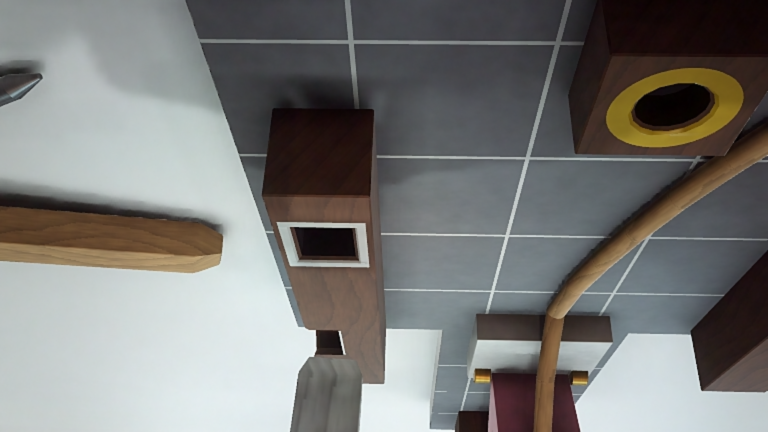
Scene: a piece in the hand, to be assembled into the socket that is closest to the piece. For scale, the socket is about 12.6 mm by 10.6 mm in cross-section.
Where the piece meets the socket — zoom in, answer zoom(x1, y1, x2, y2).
zoom(170, 102, 500, 432)
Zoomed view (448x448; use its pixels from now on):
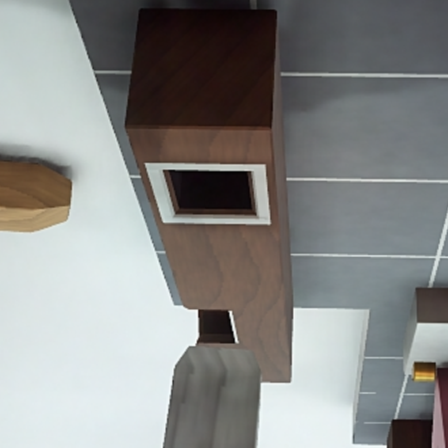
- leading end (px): (221, 367)
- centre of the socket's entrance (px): (211, 195)
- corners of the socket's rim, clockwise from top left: (163, 171), (249, 172), (255, 217), (175, 215)
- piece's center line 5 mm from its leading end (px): (217, 405)
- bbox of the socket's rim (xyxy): [163, 171, 255, 217]
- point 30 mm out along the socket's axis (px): (194, 414)
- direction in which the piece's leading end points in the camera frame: [0.05, -0.76, 0.64]
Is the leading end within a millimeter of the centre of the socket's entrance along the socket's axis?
no
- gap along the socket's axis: 25 mm
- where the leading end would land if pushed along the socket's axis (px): (233, 180)
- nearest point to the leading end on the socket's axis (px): (197, 377)
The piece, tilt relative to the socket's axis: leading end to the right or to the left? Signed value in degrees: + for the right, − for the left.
2
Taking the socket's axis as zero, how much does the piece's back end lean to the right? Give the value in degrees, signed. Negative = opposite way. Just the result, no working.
-2
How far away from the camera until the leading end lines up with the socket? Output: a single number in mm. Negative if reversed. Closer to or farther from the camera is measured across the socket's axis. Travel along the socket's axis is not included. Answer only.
5
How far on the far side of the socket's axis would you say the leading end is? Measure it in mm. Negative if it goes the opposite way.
-5
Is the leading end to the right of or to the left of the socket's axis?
right
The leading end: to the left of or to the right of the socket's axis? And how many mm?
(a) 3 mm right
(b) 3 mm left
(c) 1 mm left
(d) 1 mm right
a
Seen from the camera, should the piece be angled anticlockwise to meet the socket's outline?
Yes
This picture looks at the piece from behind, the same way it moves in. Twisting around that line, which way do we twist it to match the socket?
Counterclockwise.
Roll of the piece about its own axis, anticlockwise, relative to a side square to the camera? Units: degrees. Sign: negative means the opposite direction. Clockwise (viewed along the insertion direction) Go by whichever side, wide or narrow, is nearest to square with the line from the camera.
3
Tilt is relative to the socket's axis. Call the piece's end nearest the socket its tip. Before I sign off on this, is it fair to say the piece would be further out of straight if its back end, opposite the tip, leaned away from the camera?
No
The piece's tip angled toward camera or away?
away
